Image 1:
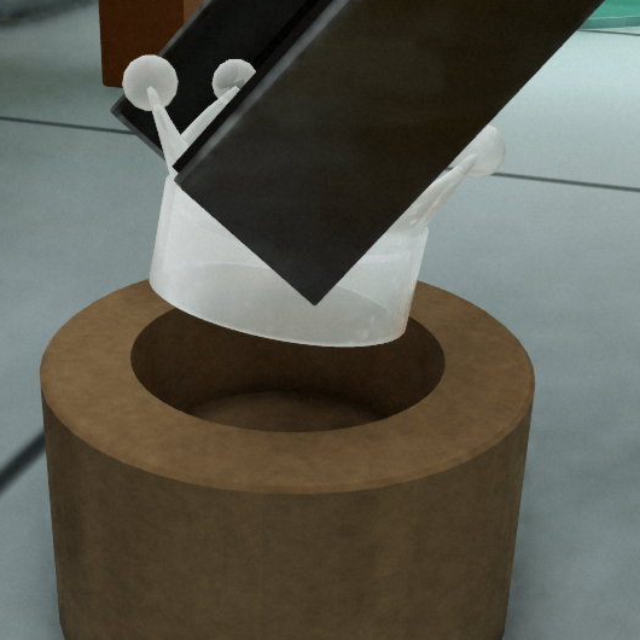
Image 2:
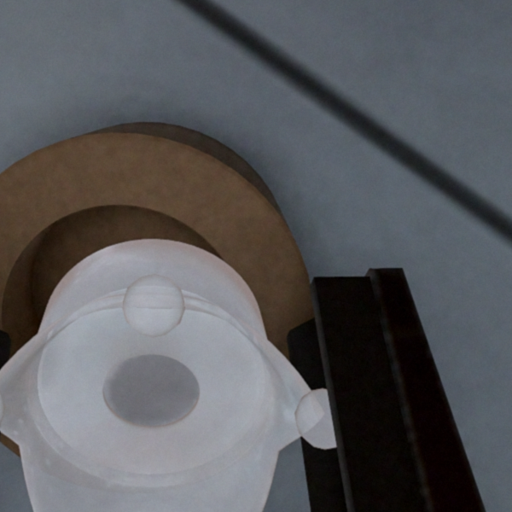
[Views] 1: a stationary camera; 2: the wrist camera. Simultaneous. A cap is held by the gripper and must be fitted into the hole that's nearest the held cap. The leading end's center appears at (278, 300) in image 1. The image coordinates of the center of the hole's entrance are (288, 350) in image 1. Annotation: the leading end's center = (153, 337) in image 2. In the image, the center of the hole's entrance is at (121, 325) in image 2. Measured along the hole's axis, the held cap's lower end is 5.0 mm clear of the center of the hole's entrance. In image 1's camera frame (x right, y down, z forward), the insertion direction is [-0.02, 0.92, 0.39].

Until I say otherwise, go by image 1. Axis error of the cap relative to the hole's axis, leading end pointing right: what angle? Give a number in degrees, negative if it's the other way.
-10
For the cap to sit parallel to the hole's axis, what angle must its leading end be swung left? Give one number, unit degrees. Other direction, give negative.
-10
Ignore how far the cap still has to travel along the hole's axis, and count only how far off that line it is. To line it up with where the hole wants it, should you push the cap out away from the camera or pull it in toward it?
Pull in
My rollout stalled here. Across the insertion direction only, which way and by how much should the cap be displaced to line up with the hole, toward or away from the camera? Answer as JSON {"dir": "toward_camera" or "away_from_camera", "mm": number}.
{"dir": "toward_camera", "mm": 6}
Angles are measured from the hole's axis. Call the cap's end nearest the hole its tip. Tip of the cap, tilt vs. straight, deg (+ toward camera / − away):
8°
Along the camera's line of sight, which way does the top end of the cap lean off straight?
Away from the camera
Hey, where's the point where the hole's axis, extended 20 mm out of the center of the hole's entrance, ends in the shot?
(290, 220)
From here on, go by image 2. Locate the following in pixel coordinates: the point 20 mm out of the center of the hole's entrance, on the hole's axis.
(100, 372)
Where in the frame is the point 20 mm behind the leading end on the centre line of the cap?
(150, 415)
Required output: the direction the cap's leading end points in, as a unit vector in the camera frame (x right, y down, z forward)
[-0.01, -0.40, 0.92]
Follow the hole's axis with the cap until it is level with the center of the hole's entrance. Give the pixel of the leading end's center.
(156, 327)
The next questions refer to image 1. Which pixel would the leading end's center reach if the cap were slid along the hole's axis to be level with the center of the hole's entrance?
(277, 331)
